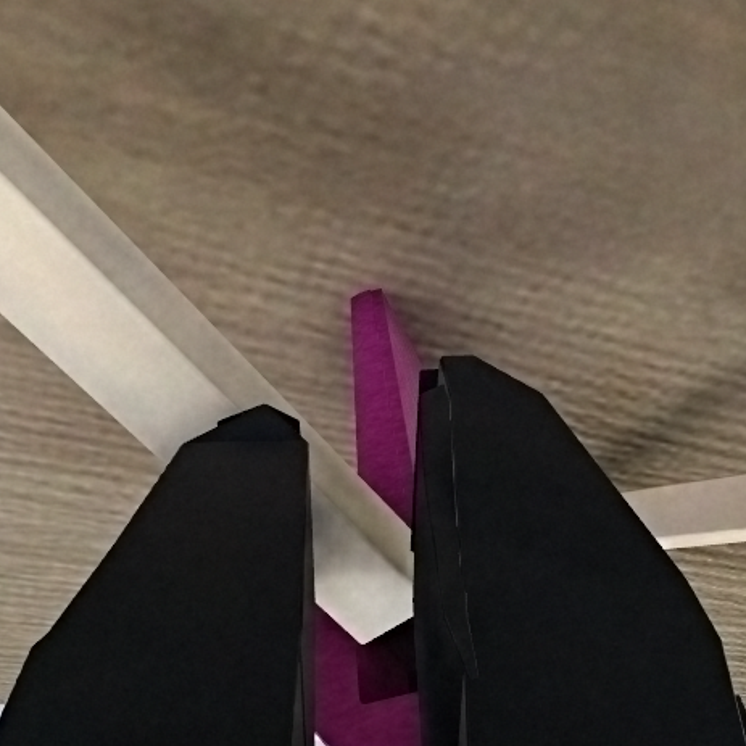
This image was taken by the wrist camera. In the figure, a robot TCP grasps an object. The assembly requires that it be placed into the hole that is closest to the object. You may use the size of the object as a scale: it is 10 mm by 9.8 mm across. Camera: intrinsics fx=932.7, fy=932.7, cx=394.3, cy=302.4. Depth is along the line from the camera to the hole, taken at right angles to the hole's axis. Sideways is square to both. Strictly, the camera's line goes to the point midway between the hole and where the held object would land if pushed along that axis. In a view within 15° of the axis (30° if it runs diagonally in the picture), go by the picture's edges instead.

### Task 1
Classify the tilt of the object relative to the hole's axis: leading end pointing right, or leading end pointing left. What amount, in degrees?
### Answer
6 degrees right
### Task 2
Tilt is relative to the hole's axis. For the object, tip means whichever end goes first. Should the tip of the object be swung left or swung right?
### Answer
It should be swung left.
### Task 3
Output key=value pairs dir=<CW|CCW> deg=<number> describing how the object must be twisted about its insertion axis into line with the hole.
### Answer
dir=CW deg=6
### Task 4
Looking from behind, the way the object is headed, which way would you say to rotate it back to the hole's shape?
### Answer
Clockwise.
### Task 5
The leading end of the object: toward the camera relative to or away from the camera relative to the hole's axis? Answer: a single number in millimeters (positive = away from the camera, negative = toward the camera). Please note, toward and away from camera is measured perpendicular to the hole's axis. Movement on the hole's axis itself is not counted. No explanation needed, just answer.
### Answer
0
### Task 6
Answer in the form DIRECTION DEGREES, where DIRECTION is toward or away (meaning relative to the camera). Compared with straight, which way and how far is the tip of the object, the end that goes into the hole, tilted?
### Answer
toward 22
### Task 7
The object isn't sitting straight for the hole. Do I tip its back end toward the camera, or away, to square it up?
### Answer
Toward
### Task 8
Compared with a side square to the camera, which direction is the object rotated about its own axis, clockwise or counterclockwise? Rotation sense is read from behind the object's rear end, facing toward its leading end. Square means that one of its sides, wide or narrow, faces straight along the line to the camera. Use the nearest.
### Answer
Clockwise
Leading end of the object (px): (395, 593)
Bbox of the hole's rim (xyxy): [352, 584, 457, 706]
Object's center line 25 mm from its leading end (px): (250, 452)
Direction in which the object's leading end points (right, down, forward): [0.59, 0.70, 0.39]
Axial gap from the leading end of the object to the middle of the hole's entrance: 8 mm
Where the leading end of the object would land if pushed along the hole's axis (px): (419, 624)
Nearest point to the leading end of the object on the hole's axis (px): (377, 613)
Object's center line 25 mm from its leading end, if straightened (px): (305, 478)
